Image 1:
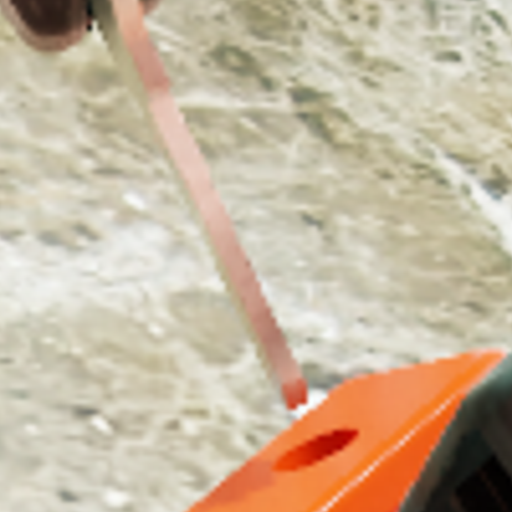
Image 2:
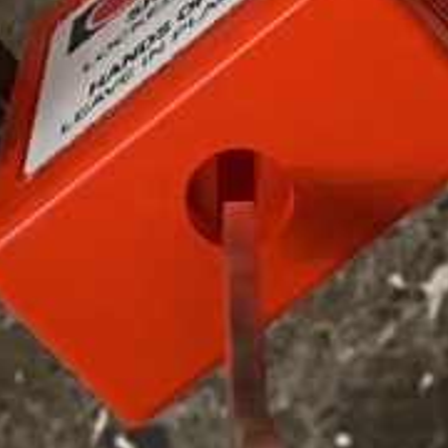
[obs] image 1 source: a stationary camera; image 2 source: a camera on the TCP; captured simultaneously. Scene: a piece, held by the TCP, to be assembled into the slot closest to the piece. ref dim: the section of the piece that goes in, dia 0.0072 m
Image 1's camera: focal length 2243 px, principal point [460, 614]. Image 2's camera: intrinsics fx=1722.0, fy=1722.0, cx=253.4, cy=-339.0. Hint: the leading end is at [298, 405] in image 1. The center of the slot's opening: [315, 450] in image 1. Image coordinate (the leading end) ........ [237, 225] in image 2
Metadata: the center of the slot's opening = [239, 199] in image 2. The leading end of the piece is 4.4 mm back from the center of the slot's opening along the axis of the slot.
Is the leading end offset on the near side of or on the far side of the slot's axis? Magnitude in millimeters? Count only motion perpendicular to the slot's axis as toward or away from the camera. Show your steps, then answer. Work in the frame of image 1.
Image 1: leading end at [298, 405], slot at [315, 450]
Image 2: leading end at [237, 225], slot at [239, 199]
Let g be the gap along the axis, d the offset away from image 1's camera, and s the offset to the right in image 1
s ≈ 0.3 mm
In image 1 it looks 4.2 mm out along the axis: 0.97 g + 0.25 d = 4.2
In image 2 it looks 1.8 mm out along the axis: 0.47 g + 0.87 d - 0.15 s = 1.8
Solving: g = 4.4 mm, d = -0.3 mm
So: 0.3 mm to the near side
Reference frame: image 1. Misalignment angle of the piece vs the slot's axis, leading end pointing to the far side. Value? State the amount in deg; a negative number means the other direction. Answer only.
-2
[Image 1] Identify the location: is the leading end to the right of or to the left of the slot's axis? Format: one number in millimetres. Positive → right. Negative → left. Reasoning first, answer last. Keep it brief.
Leading end at [298, 405], slot at [315, 450]
Gap along the axis ≈ 4.4 mm
Pushed straight in, it lands at [318, 449]
Its miss has a component of 3.0 px right
Scale that way ≈ 11.28 px/mm
Offset = 3.0 / 11.28 = 0.3 mm
So: 0.3
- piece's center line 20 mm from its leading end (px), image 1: [200, 195]
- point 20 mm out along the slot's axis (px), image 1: [221, 244]
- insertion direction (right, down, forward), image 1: [0.38, 0.86, 0.34]
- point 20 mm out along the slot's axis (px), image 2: [247, 352]
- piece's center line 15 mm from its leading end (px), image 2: [244, 350]
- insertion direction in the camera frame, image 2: [-0.03, -0.19, 0.98]
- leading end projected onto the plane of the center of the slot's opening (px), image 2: [236, 195]
